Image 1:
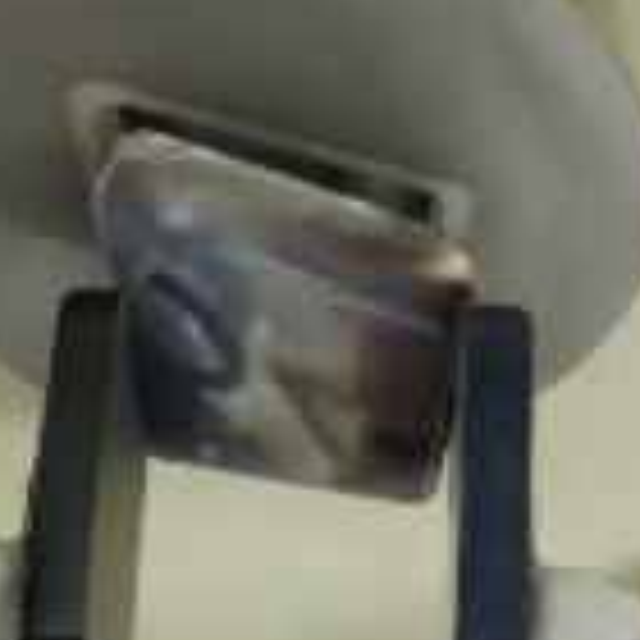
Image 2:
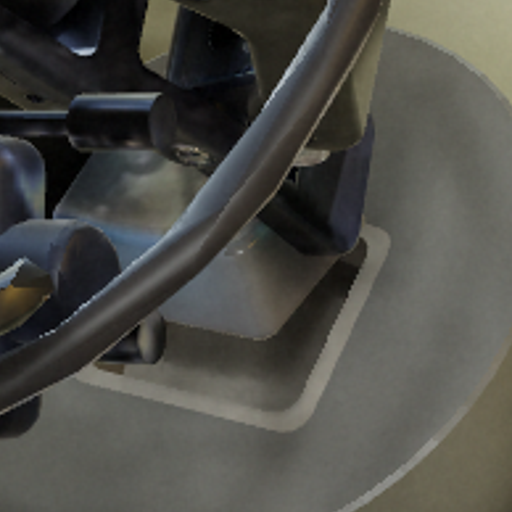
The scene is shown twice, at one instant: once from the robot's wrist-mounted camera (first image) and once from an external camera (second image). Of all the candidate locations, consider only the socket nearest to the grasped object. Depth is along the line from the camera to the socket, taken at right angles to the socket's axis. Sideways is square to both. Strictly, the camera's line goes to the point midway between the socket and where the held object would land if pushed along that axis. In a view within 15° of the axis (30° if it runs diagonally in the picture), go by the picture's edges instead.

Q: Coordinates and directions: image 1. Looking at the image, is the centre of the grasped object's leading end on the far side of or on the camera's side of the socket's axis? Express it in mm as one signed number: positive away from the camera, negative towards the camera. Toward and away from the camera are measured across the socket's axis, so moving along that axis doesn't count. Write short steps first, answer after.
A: Image 1: leading end at (283, 289), socket at (264, 241)
Image 2: leading end at (215, 252), socket at (219, 286)
Let g be the gap along the axis, d the offset away from image 1's camera, and s the offset to the right in image 1
s ≈ 2.9 mm
In image 1 it looks 5.4 mm out along the axis: 0.72 g + 0.7 d - 0.01 s = 5.4
In image 2 it looks 4.2 mm out along the axis: 0.7 g - 0.46 d - 0.55 s = 4.2
Solving: g = 8.0 mm, d = -0.5 mm
So: -0.5

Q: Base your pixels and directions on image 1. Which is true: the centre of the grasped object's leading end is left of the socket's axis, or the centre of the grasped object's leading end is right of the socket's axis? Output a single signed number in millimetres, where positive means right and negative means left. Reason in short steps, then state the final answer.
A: Leading end at (283, 289), socket at (264, 241)
Gap along the axis ≈ 8.0 mm
Pushed straight in, it lands at (288, 240)
Its miss has a component of 23.3 px right
Scale that way ≈ 8.15 px/mm
Offset = 23.3 / 8.15 = 2.9 mm
So: 2.9

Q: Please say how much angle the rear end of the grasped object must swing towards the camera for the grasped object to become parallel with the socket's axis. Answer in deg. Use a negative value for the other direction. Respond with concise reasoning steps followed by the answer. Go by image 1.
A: If it were straight, the grasped object would be seen about 48° from end-on
It's seen about 30° from end-on
Its rear end leans 48 - 30 = 18° towards the camera, so its leading end points away from the camera
So: -18
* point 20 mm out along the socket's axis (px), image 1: (250, 369)
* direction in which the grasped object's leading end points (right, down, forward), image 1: [-0.04, -0.49, 0.87]
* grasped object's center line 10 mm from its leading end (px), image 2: (197, 194)
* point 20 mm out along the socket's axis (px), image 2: (164, 201)
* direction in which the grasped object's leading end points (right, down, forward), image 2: [0.24, 0.78, 0.57]
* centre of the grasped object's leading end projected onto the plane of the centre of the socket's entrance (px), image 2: (237, 285)

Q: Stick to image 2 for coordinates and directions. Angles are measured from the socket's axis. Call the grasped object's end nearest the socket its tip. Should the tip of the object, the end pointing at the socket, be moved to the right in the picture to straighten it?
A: Yes
